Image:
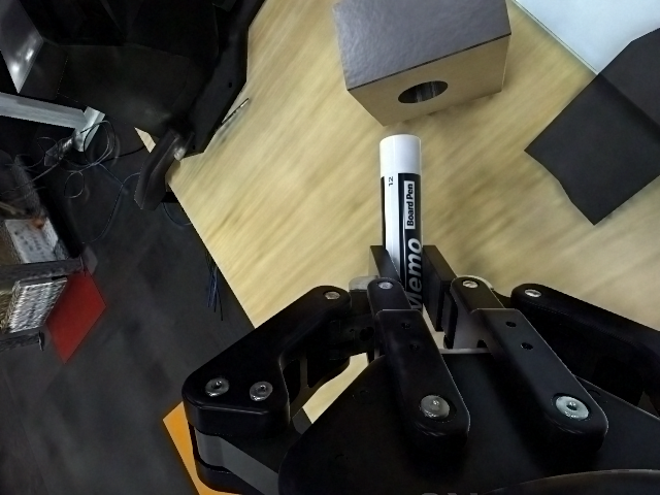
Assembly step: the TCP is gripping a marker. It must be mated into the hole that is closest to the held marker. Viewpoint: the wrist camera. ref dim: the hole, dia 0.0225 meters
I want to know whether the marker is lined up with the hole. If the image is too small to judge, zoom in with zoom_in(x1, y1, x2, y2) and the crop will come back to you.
zoom_in(330, 0, 610, 280)
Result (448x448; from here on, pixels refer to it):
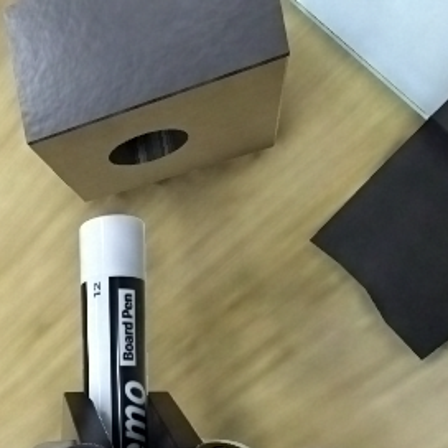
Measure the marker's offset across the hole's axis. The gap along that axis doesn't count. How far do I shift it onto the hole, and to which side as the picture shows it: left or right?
13.6 mm to the right
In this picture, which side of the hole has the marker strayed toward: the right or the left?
It has strayed toward the left.
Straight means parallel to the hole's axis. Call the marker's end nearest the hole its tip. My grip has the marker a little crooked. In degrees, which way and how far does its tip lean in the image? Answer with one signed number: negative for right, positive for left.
-8°
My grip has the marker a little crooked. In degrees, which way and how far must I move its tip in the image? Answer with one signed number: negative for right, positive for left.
8°
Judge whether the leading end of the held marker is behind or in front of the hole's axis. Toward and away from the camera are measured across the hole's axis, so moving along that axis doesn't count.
in front
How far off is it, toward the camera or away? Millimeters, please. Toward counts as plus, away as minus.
+5.7 mm
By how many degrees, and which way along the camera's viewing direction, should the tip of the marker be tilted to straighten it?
7° toward the camera
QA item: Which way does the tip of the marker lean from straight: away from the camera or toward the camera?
The tip leans 7° away from the camera.
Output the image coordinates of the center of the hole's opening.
(147, 148)
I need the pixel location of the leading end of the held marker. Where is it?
(111, 226)
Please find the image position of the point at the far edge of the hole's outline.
(148, 161)
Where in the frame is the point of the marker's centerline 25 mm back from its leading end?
(113, 312)
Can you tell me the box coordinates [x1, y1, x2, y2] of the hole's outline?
[108, 129, 188, 165]
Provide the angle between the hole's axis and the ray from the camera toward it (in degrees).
70
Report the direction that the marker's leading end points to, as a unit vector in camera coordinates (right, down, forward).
[0.00, -1.00, 0.10]
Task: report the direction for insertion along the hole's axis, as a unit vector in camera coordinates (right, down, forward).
[-0.17, -0.98, 0.01]
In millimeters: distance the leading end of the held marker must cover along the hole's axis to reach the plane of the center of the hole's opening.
20.7 mm
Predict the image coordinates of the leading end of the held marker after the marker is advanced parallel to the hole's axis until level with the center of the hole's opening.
(98, 154)
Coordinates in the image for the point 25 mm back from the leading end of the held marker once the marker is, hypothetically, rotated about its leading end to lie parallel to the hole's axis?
(127, 312)
